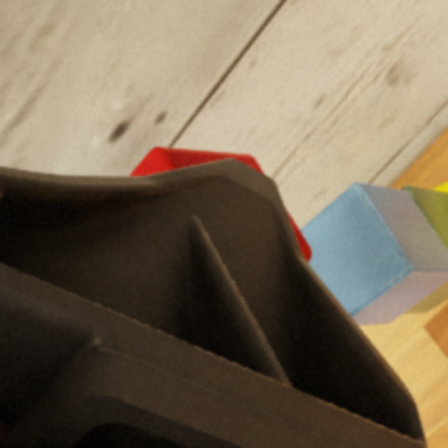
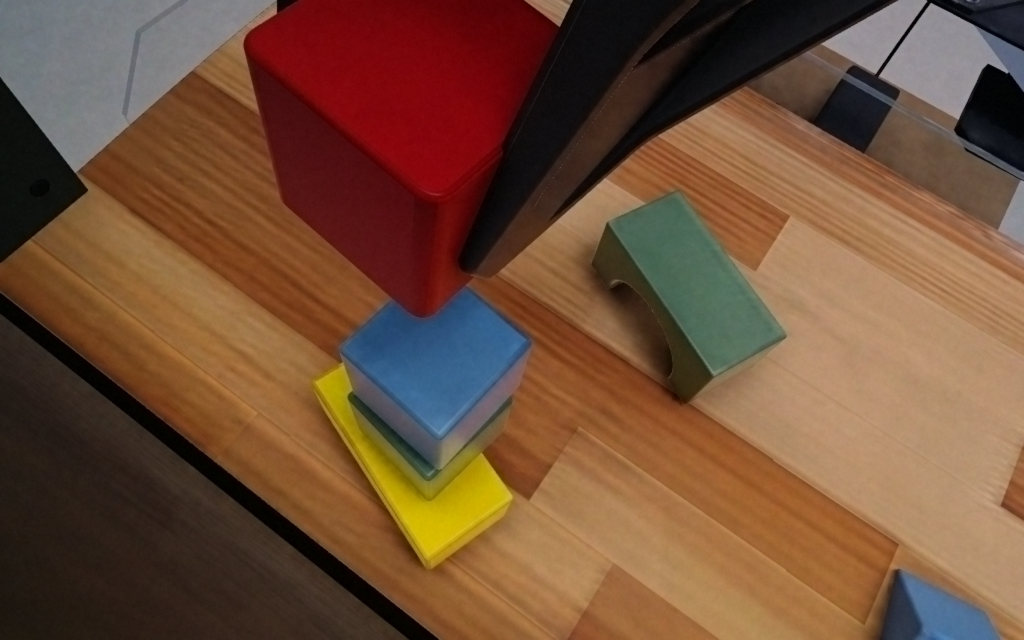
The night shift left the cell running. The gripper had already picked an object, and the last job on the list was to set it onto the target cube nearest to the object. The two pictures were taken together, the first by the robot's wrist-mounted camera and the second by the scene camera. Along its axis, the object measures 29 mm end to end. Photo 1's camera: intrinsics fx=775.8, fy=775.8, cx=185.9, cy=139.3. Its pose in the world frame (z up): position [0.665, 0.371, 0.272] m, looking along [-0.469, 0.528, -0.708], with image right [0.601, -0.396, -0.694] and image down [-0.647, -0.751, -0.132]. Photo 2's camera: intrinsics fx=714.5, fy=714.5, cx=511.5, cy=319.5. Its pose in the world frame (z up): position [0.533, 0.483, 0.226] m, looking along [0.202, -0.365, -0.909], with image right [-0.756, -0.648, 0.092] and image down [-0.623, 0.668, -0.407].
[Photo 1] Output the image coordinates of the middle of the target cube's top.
(344, 254)
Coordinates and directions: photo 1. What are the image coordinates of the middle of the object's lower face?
(242, 240)
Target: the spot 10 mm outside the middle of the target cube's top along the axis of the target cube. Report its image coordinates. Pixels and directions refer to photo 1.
(323, 253)
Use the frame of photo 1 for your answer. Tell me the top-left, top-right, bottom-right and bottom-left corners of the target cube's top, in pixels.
(284, 241), (354, 179), (412, 268), (334, 329)
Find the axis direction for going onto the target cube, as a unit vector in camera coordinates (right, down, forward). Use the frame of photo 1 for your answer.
[0.69, 0.13, 0.71]
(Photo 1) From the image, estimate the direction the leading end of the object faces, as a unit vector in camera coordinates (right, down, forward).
[0.70, 0.07, 0.71]
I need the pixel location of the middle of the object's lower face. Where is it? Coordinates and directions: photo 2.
(418, 199)
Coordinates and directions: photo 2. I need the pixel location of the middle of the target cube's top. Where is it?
(436, 344)
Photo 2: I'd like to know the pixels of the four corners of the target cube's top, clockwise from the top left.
(335, 347), (433, 257), (535, 340), (440, 441)
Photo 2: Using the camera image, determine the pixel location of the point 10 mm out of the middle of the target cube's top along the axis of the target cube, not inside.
(436, 324)
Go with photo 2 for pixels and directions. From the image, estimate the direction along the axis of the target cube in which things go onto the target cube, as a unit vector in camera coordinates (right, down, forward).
[-0.09, 0.41, 0.91]
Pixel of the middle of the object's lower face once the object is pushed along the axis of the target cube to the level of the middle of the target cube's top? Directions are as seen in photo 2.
(424, 328)
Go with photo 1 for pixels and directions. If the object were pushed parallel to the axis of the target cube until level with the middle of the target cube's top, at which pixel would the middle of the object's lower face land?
(356, 247)
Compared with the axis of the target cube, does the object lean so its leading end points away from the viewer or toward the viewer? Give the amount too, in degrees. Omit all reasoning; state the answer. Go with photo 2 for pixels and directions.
0.0°
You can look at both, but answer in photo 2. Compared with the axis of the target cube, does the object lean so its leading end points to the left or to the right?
Left
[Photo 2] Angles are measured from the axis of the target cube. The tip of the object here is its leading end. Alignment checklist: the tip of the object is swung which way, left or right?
left
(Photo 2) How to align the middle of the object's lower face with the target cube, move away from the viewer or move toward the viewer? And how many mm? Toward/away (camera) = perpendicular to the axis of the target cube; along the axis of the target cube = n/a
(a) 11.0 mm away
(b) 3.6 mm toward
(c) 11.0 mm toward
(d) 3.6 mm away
b
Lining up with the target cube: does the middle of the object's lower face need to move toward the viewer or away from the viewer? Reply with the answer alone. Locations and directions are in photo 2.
Toward
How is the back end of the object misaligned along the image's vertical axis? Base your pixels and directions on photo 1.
Tilted down
